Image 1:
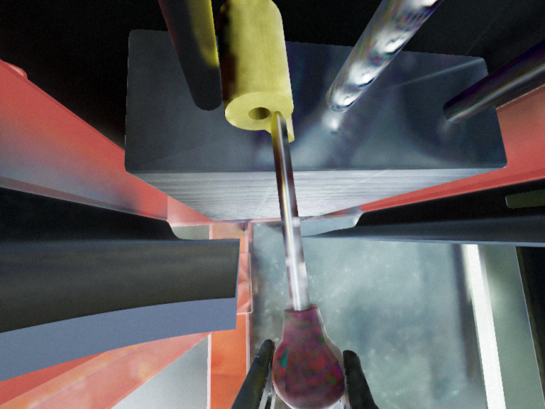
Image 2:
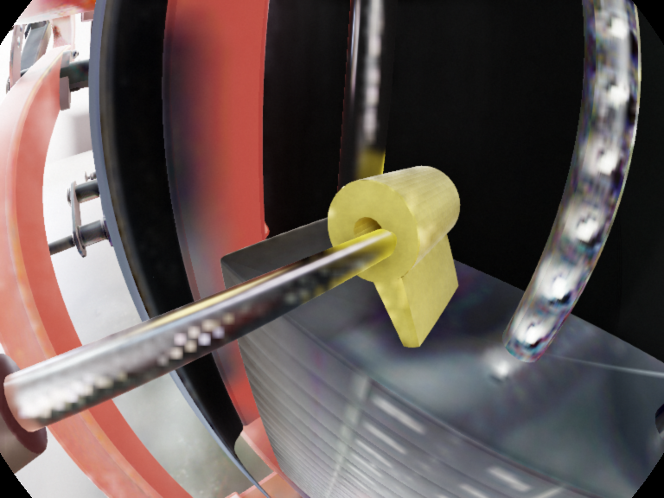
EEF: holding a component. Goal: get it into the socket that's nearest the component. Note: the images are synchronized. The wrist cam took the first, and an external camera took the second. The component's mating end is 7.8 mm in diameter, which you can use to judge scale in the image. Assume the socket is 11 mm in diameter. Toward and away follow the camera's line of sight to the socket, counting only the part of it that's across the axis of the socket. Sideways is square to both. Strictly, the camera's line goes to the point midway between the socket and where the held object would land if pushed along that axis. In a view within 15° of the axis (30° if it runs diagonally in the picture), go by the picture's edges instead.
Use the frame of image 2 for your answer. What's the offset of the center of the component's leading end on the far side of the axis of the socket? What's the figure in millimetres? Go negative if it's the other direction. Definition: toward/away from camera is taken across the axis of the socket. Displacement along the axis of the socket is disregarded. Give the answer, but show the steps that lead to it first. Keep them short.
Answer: Image 2: leading end at (391, 238), socket at (368, 234)
Image 1: leading end at (276, 113), socket at (259, 113)
Let g be the gap along the axis, d the offset away from image 2's camera, and s the offset downward in image 2
s ≈ 4.7 mm
In image 2 it looks -5.2 mm out along the axis: 0.61 g + 0.79 d - 0.04 s = -5.2
In image 1 it looks 0.7 mm out along the axis: 0.86 g + 0.31 d + 0.4 s = 0.7
Solving: g = 1.3 mm, d = -7.3 mm
So: -7.3

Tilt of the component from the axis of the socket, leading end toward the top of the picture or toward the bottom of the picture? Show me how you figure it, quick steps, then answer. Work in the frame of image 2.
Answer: Leading end at (391, 238)
50 mm back along its center line: (238, 310)
If it were straight, that would be at (244, 332)
The difference has a component of 22.1 px toward the top of the picture
At about 6.07 px/mm, that's 22.1 / 6.07 = 3.6 mm
Its back end leans asin(3.6 / 50) = 4° that way, so its leading end points toward the bottom of the picture
So: Down

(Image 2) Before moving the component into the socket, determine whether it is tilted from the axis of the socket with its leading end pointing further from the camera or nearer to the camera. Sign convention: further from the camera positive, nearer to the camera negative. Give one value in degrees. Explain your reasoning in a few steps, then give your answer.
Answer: If it were straight, the component would be seen about 34° from end-on
It's seen about 32° from end-on
Its back end leans 34 - 32 = 2° nearer to the camera, so its leading end points further from the camera
So: +2

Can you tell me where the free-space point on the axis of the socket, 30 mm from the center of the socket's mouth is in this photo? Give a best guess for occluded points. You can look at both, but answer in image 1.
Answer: (265, 172)

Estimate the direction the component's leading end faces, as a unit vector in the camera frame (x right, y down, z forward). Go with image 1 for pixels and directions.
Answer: [-0.10, -0.97, 0.21]

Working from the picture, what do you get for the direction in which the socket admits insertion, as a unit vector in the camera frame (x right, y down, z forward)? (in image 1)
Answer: [-0.11, -0.99, 0.13]

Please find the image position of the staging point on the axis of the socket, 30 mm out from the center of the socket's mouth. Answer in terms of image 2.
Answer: (298, 272)

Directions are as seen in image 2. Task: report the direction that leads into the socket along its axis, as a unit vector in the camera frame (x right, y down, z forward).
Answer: [0.64, -0.34, 0.69]

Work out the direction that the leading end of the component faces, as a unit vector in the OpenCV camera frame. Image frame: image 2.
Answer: [0.64, -0.26, 0.72]

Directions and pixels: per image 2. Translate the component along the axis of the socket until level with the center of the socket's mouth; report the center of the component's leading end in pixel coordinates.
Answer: (392, 237)

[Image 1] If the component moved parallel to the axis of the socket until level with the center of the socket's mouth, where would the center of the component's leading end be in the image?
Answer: (276, 111)
